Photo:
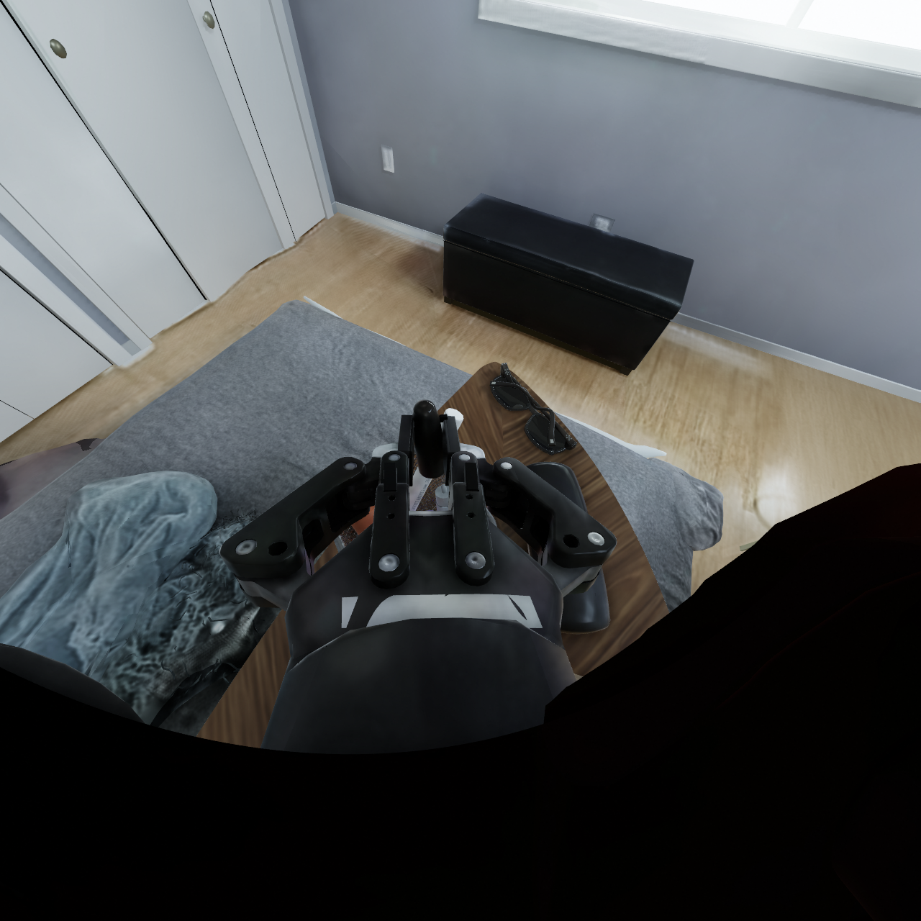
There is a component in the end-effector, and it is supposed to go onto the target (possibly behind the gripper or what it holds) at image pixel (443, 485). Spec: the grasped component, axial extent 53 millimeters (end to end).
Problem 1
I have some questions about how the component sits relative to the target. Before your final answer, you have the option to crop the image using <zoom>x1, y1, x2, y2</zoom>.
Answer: <zoom>370, 420, 470, 520</zoom>
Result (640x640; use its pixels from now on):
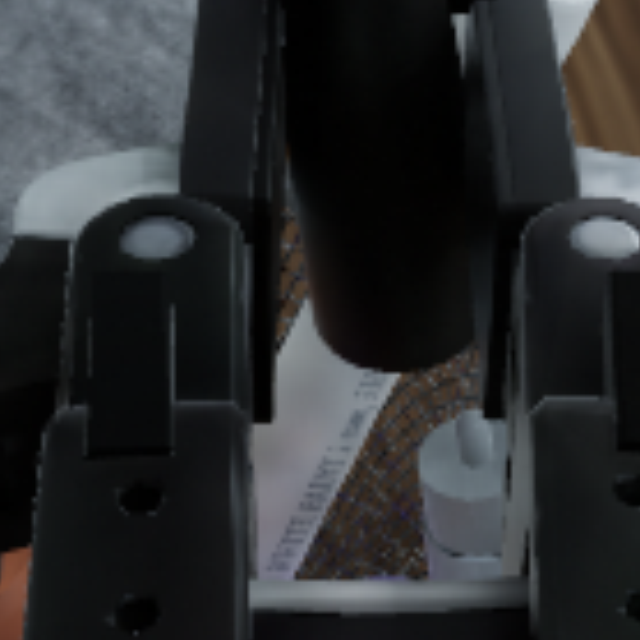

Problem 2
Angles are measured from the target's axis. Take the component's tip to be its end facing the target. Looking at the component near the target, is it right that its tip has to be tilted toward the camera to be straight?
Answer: No

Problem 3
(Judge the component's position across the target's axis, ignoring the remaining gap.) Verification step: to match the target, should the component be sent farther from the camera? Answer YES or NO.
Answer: YES

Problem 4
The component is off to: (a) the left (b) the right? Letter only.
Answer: a

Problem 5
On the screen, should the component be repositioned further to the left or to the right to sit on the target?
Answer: It should be repositioned further to the right.

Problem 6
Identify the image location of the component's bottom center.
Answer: (402, 303)

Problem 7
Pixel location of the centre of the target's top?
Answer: (471, 419)

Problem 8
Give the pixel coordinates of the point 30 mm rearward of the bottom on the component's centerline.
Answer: (373, 92)

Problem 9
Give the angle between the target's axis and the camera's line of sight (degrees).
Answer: 25°

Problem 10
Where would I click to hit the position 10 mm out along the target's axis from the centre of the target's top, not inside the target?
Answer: (468, 381)

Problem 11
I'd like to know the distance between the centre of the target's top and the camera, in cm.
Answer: 23.9 cm

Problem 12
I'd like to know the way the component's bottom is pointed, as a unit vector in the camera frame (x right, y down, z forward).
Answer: [0.02, 0.66, 0.75]

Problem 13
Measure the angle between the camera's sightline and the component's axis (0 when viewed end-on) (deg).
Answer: 40°

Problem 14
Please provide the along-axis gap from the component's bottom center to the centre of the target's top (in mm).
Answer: 33 mm

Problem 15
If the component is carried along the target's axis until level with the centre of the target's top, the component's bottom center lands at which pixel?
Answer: (420, 438)

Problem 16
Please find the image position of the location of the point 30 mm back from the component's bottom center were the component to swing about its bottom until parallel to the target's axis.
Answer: (381, 142)
